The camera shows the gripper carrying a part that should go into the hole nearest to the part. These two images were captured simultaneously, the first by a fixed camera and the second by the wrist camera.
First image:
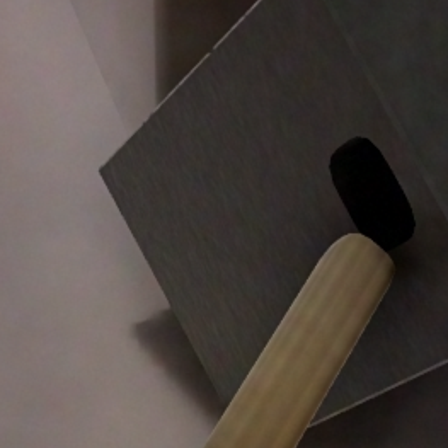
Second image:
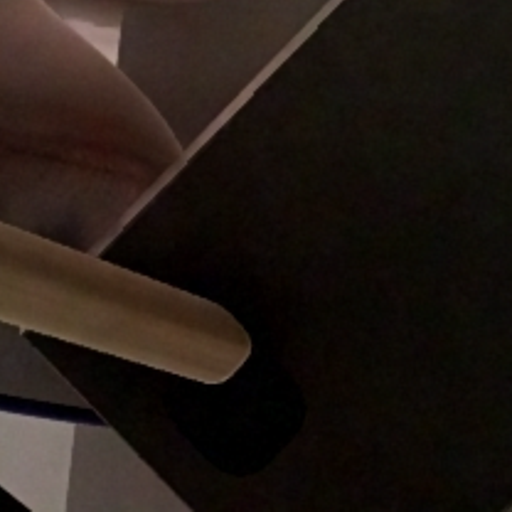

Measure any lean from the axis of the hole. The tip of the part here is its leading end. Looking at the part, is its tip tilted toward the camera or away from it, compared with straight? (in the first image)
away
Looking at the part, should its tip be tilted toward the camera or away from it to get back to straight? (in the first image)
toward
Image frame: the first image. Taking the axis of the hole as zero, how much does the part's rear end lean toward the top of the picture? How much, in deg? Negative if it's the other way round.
-23.6
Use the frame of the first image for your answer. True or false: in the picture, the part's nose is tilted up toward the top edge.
True
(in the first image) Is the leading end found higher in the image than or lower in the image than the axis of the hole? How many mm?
Lower, 5.1 mm
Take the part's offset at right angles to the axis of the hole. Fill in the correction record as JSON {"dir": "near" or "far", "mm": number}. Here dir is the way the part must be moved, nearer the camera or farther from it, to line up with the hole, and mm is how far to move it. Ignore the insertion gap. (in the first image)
{"dir": "near", "mm": 2.6}
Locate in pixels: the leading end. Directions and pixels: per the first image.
(366, 253)
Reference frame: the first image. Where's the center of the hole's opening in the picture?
(371, 195)
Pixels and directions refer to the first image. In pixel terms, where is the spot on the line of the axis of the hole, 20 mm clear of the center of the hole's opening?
(213, 275)
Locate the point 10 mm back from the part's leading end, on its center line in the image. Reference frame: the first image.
(325, 321)
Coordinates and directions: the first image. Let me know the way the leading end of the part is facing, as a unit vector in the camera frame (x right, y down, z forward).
[0.44, -0.62, 0.65]
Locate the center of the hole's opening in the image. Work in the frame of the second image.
(234, 402)
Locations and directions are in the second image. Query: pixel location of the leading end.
(218, 345)
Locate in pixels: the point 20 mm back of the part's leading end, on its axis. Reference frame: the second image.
(137, 317)
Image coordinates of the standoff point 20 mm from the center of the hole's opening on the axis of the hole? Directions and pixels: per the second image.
(255, 419)
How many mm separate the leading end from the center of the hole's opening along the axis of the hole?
2.2 mm
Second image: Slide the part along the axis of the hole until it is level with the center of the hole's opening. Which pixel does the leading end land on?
(216, 344)
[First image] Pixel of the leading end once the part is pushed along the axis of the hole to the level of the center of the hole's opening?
(382, 244)
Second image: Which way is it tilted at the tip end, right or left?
right
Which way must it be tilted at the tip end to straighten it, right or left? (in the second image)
left
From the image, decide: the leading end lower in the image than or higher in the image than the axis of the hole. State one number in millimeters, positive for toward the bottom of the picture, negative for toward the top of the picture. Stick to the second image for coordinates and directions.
-5.6
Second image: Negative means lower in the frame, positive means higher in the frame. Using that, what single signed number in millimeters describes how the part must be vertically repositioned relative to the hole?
-5.6 mm
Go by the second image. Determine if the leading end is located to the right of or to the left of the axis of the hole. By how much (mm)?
Left, 1.3 mm
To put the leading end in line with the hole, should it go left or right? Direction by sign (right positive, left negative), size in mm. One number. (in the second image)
1.3
